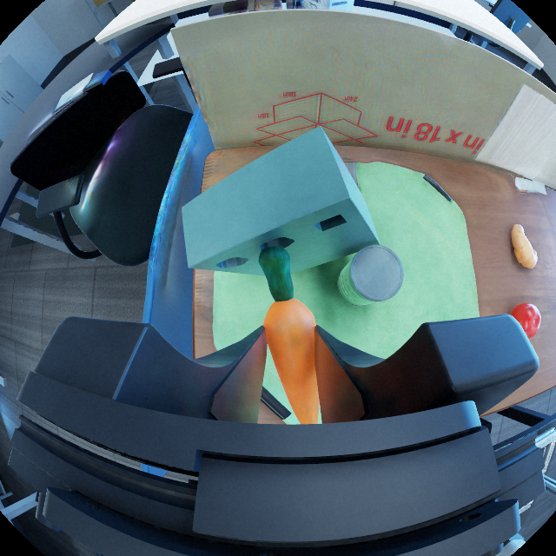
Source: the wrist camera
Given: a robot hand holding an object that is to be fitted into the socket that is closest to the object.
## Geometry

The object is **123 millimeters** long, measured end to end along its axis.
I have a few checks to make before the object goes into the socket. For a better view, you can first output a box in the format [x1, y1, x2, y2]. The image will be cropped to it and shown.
[210, 220, 360, 370]
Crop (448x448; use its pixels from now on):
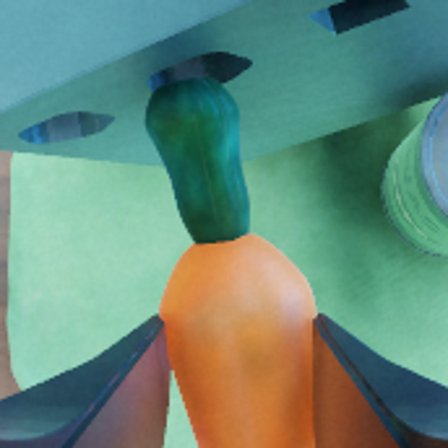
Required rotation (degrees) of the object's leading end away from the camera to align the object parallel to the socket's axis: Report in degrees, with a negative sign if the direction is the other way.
12
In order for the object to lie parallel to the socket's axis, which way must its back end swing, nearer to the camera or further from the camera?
Nearer
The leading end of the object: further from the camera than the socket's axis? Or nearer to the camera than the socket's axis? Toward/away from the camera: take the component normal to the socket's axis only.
Nearer
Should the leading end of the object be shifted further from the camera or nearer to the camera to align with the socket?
Further
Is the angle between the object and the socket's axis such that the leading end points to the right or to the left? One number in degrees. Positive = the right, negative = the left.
0
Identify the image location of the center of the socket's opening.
(199,73)
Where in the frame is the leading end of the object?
(182,80)
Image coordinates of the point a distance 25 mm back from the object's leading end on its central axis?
(213,212)
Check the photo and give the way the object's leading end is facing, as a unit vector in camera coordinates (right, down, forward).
[-0.23, -0.97, -0.04]
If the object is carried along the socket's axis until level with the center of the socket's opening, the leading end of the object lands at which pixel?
(180,72)
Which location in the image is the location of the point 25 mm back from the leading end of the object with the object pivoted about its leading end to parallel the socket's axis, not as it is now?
(212,212)
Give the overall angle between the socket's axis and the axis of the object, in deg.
12°
